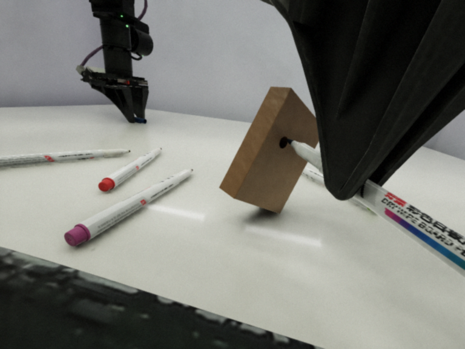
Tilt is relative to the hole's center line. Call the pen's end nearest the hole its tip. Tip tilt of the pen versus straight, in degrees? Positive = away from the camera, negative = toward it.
+8°
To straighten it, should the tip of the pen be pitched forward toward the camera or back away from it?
The tip should be pitched forward toward the camera.
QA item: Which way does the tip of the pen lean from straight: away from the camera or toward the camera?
The tip leans 8° away from the camera.
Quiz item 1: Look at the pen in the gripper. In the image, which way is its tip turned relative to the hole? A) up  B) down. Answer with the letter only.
A
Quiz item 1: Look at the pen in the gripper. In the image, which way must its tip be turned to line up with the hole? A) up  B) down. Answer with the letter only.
B
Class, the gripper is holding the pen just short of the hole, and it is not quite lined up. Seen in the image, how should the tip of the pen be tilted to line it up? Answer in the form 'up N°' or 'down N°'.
down 12°
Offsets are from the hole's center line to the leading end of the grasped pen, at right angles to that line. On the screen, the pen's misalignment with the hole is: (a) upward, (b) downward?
(a) upward
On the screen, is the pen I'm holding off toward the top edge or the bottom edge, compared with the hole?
top
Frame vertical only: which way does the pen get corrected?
Toward the bottom
